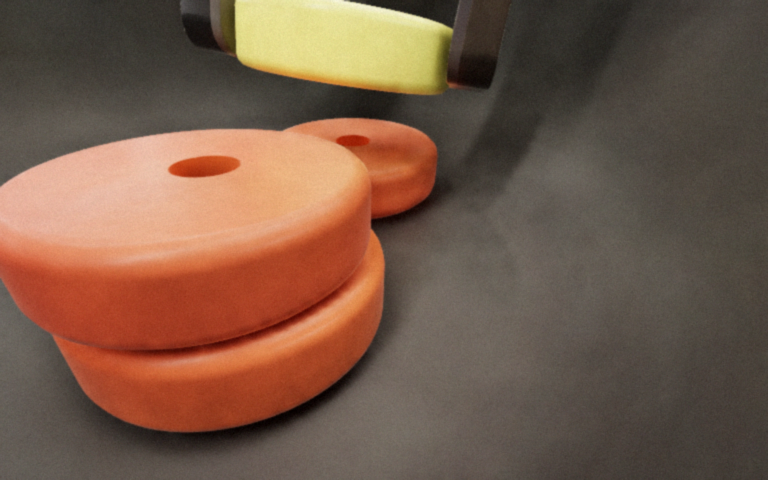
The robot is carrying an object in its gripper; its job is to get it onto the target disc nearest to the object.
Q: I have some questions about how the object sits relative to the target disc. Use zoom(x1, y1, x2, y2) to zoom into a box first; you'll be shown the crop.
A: zoom(150, 0, 490, 340)
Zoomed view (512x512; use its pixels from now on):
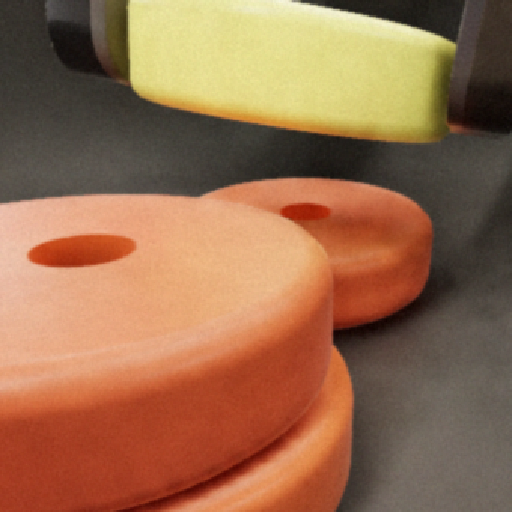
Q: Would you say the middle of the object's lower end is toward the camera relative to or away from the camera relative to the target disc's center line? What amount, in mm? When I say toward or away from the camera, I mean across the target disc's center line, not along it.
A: toward, 6.6 mm
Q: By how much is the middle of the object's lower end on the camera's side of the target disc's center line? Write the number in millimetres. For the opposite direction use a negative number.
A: 6.6
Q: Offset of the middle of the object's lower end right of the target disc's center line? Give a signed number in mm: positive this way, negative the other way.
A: -1.3
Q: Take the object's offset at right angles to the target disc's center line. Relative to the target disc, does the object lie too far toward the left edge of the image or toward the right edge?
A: It lies too far toward the left edge.
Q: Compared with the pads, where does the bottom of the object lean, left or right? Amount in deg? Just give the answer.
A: 0°
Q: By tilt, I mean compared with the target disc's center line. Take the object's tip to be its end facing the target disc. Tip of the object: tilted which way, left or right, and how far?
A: 7° to the left
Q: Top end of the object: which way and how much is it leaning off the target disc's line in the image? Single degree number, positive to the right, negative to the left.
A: 7°
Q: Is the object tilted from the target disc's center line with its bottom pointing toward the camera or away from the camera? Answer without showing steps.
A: toward
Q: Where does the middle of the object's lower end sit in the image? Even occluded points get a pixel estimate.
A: (295, 118)
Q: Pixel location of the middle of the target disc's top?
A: (306, 208)
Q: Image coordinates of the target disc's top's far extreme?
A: (305, 174)
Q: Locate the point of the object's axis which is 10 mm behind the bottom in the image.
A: (303, 24)
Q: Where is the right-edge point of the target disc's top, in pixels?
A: (429, 209)
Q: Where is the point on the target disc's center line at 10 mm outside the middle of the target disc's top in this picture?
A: (305, 135)
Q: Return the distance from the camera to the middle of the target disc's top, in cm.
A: 8.4 cm
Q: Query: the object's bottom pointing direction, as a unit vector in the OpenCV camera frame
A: [-0.14, 0.89, 0.43]
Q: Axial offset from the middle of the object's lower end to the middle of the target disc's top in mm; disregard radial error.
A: 13.2 mm
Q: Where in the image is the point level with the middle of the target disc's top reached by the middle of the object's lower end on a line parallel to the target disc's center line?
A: (297, 223)
